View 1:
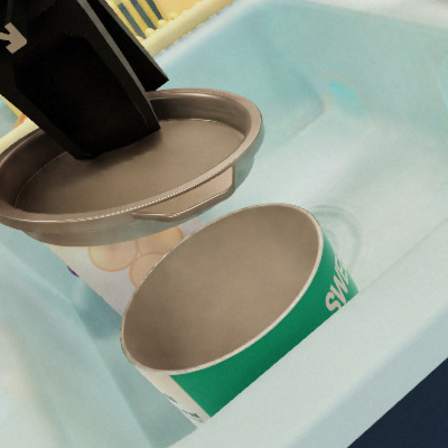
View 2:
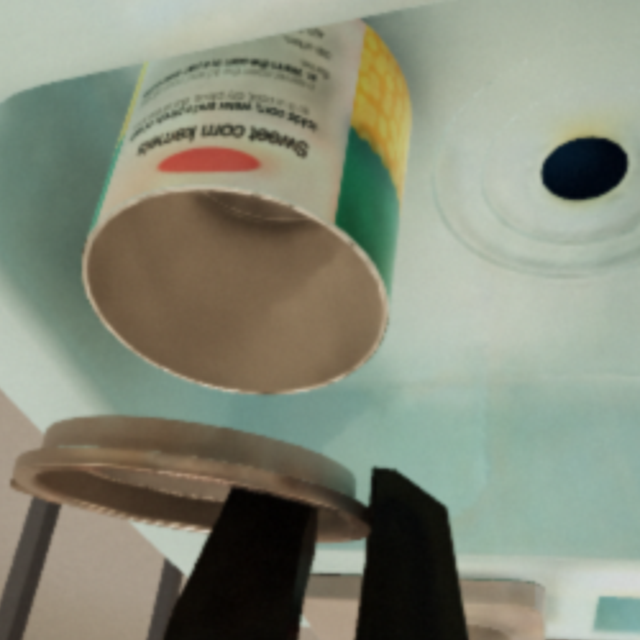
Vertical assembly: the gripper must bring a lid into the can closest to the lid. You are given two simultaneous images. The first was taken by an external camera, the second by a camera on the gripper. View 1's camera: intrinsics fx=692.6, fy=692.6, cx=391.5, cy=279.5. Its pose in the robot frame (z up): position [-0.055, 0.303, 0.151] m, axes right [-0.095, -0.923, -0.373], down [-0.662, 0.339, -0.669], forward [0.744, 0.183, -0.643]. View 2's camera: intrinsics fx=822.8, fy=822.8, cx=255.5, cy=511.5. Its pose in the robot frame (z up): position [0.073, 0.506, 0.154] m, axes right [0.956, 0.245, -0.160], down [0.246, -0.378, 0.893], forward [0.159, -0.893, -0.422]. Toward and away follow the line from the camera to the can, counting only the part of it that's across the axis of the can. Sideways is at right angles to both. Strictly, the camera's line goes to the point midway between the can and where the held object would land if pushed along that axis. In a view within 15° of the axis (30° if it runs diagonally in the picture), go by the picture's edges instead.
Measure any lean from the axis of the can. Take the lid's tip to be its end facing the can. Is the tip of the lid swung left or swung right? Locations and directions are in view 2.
It's swung left.
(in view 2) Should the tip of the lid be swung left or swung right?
It should be swung right.
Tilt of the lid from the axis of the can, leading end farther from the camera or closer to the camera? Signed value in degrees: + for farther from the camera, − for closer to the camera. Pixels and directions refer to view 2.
-16
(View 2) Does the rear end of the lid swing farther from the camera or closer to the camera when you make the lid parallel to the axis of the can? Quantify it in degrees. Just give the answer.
closer, 16°
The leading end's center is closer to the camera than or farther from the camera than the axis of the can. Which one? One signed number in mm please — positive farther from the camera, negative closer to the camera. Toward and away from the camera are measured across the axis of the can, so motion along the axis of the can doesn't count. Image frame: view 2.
0
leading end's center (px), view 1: (138, 178)
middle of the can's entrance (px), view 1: (219, 279)
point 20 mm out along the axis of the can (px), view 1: (175, 224)
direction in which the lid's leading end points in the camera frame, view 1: [0.12, 0.78, 0.61]
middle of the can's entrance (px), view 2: (233, 307)
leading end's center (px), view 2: (202, 461)
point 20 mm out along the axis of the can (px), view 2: (215, 393)
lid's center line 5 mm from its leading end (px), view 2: (197, 489)
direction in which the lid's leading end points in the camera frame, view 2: [0.14, -0.98, 0.16]
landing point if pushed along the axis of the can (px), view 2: (235, 307)
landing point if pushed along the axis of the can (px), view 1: (218, 279)
